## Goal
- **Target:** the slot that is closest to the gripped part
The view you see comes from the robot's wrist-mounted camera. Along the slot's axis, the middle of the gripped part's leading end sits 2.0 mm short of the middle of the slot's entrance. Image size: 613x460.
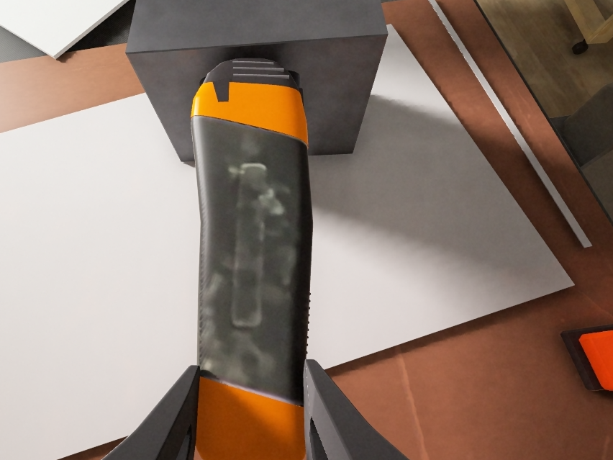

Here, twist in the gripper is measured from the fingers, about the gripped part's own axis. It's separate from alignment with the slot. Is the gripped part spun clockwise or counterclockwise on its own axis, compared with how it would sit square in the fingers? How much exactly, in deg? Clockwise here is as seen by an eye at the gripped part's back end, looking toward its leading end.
counterclockwise, 1.5 degrees
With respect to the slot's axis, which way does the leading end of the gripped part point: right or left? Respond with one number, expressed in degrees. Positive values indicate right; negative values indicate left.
0.5
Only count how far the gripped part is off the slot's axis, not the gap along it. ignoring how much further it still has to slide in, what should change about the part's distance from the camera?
make it farther
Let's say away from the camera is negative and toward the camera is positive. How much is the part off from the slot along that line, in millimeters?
+12.9 mm
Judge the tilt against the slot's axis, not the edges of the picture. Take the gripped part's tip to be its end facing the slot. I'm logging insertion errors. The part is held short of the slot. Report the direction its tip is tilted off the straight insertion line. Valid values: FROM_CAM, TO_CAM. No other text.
TO_CAM
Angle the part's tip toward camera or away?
away
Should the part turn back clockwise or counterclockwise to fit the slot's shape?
counterclockwise
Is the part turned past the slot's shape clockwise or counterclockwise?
clockwise
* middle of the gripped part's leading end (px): [250, 68]
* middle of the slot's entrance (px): [250, 86]
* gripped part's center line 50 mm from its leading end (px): [248, 174]
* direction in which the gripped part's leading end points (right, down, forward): [0.01, -0.94, 0.34]
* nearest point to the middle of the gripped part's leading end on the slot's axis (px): [250, 90]
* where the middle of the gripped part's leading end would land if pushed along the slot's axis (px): [250, 64]
